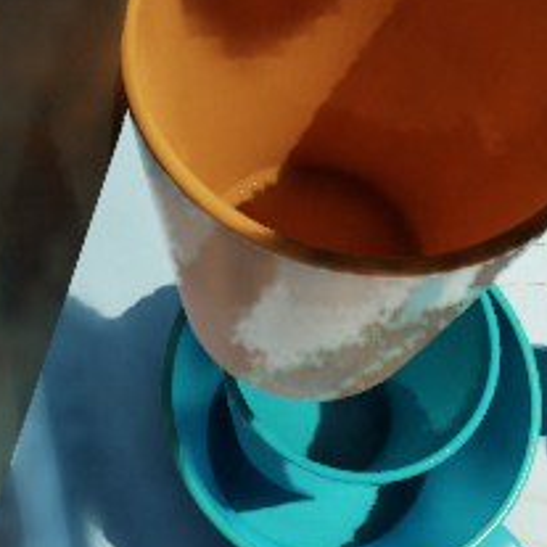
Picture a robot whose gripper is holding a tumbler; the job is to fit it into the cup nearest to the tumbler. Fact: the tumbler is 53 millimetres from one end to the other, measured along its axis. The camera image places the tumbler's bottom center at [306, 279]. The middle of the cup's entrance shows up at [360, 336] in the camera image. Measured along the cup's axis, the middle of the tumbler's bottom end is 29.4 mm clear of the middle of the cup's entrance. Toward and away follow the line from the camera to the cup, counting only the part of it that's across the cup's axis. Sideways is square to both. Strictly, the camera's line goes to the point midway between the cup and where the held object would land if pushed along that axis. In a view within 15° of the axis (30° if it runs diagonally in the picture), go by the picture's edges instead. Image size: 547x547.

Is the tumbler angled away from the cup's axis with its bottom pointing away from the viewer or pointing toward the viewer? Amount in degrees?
Toward, 3°
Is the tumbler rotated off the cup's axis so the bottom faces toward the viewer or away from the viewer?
Toward
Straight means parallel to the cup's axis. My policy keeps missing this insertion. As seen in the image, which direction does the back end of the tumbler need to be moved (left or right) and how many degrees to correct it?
Right, 3 degrees
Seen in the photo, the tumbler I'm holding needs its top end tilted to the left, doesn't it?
No
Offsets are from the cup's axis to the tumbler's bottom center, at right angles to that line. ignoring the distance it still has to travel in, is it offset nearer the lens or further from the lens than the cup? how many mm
nearer the lens, 6.4 mm
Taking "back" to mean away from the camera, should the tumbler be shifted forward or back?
back
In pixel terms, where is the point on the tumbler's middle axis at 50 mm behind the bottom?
[369, 53]
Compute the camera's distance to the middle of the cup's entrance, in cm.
17.1 cm
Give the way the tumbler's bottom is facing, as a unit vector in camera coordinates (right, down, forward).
[-0.07, 0.47, 0.88]
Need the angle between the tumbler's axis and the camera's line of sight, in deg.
23°
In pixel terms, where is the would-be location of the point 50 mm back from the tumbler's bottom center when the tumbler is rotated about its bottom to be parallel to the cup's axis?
[382, 89]
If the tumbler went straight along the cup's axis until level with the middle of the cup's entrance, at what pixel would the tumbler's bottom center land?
[281, 343]
